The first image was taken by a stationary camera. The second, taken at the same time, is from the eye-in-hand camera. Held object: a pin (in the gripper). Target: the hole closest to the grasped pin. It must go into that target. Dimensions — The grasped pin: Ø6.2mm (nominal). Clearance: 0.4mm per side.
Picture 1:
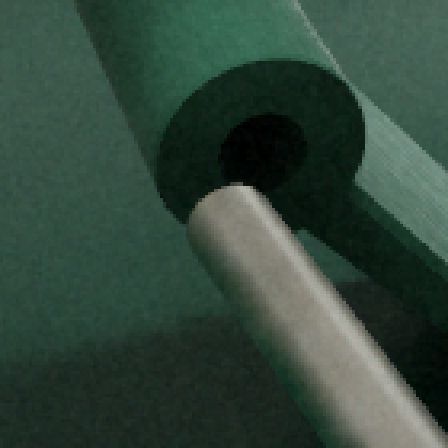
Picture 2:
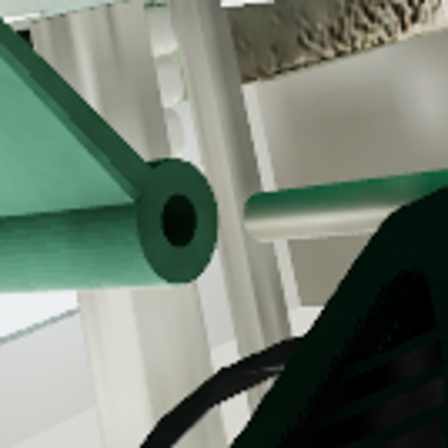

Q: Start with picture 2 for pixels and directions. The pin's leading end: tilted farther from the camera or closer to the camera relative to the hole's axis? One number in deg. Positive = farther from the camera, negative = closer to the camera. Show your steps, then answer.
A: If it were straight, the pin would be seen about 49° from end-on
It's seen about 41° from end-on
Its tail end leans 49 - 41 = 8° closer to the camera, so its leading end points farther from the camera
So: 8
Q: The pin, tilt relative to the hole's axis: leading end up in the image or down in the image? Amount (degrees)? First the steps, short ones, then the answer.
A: Leading end at (257, 217)
20 mm back along its center line: (360, 206)
If it were straight, that would be at (375, 206)
The difference has a component of 1.8 px up in the image
At about 8.56 px/mm, that's 1.8 / 8.56 = 0.2 mm
Its tail end leans asin(0.2 / 20) = 1° that way, so its leading end points down in the image
So: down, 1°
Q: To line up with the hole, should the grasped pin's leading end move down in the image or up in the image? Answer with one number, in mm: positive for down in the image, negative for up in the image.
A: -0.5
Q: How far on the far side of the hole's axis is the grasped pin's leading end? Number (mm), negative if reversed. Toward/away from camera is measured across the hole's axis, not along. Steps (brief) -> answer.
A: Picture 2: leading end at (257, 217), hole at (179, 220)
Picture 1: leading end at (223, 217), hole at (263, 153)
Let g be the gap along the axis, d the offset away from picture 2's camera, and s the offset downward in picture 2
s ≈ 0.5 mm
In picture 2 it looks 10.7 mm out along the axis: 0.71 g + 0.7 d = 10.7
In picture 1 it looks 2.6 mm out along the axis: 0.58 g - 0.45 d - 0.68 s = 2.6
Solving: g = 9.5 mm, d = 5.7 mm
So: 5.7
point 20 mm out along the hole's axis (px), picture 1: (347, 308)
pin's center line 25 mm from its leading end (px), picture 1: (386, 441)
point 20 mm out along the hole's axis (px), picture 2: (290, 210)
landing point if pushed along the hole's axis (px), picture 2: (207, 221)
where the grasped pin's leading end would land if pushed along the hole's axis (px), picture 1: (190, 148)
